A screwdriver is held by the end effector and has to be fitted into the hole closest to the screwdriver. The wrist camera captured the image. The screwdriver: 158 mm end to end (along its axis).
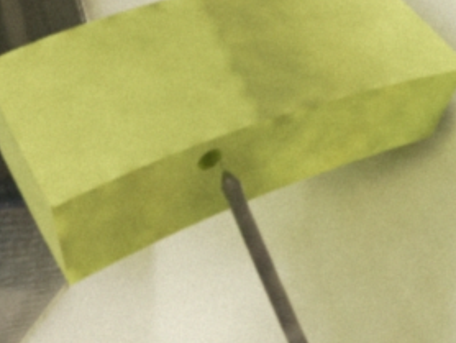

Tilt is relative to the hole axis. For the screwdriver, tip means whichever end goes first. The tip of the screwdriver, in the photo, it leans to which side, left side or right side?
right
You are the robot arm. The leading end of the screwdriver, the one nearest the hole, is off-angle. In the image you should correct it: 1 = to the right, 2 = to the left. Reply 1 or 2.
2
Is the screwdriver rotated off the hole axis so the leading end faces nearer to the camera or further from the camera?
nearer
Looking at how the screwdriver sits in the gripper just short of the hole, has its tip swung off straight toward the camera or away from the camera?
Its tip has swung 6° toward the camera.
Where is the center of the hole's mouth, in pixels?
(209, 159)
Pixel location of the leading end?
(220, 160)
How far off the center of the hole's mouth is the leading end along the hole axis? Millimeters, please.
1.7 mm
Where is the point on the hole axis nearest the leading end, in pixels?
(213, 164)
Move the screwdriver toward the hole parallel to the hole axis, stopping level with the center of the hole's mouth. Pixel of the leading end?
(216, 155)
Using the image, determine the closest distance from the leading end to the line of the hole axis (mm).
1.6 mm
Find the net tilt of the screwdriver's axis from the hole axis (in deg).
13°
